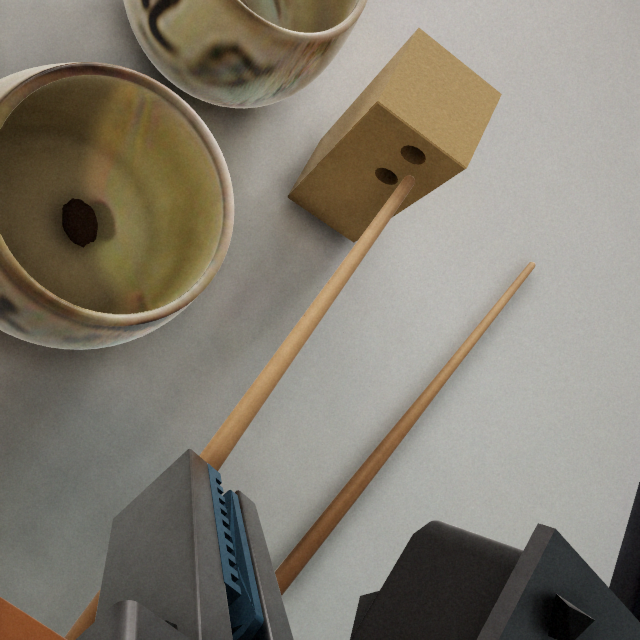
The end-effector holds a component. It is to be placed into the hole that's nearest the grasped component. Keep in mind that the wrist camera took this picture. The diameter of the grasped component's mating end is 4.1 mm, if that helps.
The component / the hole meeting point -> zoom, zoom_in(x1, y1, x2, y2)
zoom_in(340, 120, 480, 260)
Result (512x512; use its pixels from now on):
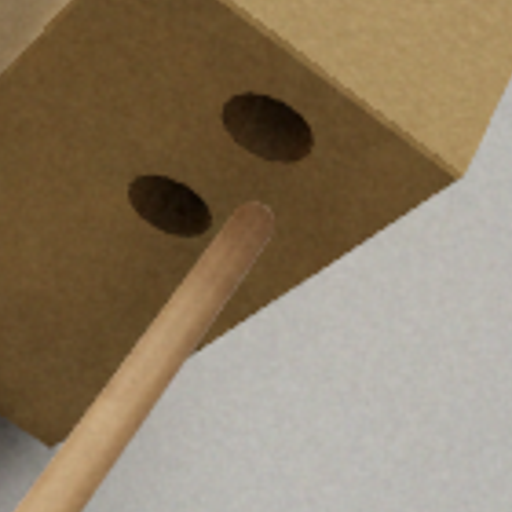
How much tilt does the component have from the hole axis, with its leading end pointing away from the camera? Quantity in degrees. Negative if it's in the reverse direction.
7
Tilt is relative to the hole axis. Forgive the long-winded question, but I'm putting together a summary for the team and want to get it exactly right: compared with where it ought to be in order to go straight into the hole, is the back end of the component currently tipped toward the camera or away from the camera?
Toward
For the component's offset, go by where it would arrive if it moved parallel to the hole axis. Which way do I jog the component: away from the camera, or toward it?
toward
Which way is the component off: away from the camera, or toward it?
away
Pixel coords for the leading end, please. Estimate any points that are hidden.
(262,211)
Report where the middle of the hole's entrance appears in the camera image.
(267,128)
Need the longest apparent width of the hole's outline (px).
98
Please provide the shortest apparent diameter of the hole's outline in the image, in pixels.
59
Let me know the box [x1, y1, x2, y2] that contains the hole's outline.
[221, 93, 314, 162]
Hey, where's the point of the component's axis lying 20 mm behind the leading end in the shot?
(152,365)
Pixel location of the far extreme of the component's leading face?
(254,224)
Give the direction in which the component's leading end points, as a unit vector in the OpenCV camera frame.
[0.52, -0.73, 0.44]
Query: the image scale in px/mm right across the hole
11.8
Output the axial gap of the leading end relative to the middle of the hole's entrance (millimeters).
4.1
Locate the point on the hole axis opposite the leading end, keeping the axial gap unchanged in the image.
(248,165)
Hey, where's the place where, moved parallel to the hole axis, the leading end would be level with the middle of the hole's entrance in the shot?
(280,174)
